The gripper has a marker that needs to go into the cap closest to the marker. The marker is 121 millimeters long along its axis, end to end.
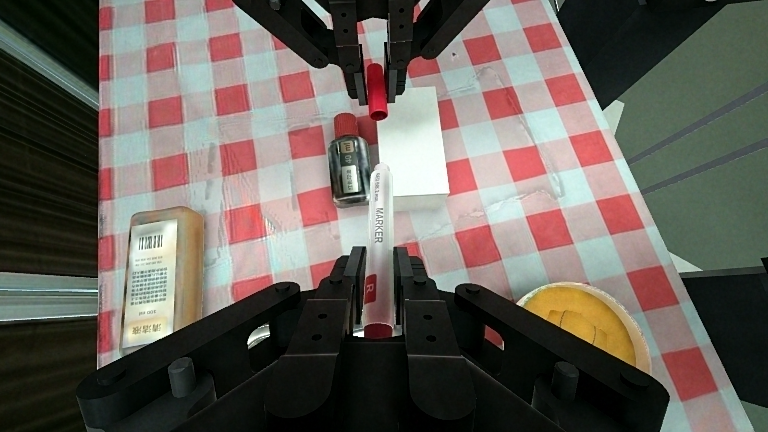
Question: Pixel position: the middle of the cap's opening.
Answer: (378, 115)
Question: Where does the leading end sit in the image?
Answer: (382, 162)
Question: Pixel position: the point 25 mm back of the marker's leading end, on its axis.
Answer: (381, 188)
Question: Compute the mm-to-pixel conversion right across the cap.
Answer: 1.4
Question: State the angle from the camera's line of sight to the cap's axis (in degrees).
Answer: 57.0
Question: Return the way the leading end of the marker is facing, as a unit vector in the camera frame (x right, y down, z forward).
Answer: [0.01, -0.76, 0.65]
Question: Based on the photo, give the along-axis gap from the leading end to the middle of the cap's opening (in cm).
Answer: 3.68
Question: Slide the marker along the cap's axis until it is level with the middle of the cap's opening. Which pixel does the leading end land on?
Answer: (378, 115)
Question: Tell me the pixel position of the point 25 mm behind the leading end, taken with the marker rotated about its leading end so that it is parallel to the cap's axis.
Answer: (385, 197)
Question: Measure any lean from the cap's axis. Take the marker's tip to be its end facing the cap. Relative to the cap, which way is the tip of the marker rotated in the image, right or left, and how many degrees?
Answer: Right, 4.1 degrees
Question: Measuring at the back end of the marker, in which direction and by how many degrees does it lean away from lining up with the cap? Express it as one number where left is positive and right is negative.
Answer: +4.1°
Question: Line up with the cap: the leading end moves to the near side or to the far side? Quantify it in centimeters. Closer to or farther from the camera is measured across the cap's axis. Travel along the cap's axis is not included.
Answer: 0.01 cm to the far side
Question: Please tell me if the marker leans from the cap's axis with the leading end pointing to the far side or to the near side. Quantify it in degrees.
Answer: 26.0 deg to the far side
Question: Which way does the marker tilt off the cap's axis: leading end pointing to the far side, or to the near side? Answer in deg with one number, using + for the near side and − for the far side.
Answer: -26.0
